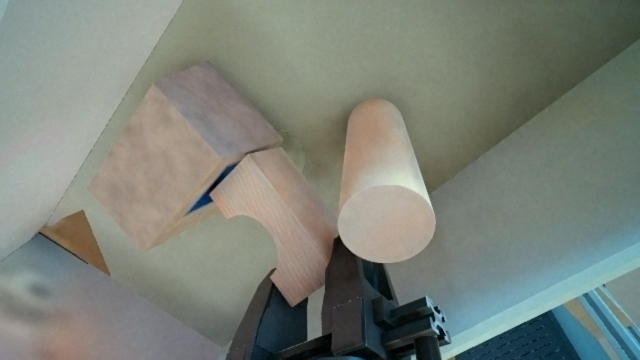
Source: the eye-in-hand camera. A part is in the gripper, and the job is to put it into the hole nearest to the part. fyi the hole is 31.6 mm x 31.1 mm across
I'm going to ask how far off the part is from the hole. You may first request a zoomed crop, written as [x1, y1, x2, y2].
[140, 80, 370, 310]
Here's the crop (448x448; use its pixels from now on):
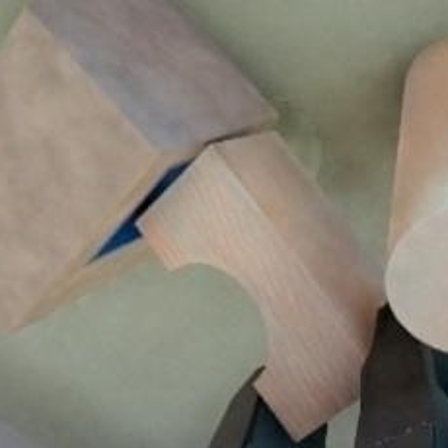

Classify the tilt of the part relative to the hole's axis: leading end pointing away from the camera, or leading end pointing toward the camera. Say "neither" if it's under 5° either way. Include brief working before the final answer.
If it were straight, the part would be seen about 78° from end-on
It's seen about 76° from end-on
Its tail end leans 78 - 76 = 2° toward the camera, so its leading end points away from the camera
So: neither

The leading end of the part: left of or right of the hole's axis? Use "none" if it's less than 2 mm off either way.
right

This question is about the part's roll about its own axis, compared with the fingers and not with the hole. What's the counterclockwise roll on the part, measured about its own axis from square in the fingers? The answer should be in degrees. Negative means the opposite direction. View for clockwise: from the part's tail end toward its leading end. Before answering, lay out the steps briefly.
Across its leading end, its midline runs from (172, 210) to (245, 136)
Square in the fingers, that would run from (173, 209) to (244, 136)
So it's rolled about 2° clockwise
So: -2

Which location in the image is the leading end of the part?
(207, 174)

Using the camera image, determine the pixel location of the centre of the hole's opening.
(170, 199)

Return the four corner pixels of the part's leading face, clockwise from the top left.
(210, 143), (276, 129), (206, 199), (133, 223)

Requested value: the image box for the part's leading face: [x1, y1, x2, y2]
[133, 129, 276, 223]

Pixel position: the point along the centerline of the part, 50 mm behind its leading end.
(336, 343)

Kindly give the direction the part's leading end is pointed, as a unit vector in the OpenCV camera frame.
[-0.62, -0.78, 0.10]

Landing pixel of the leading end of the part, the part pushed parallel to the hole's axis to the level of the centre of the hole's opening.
(202, 168)
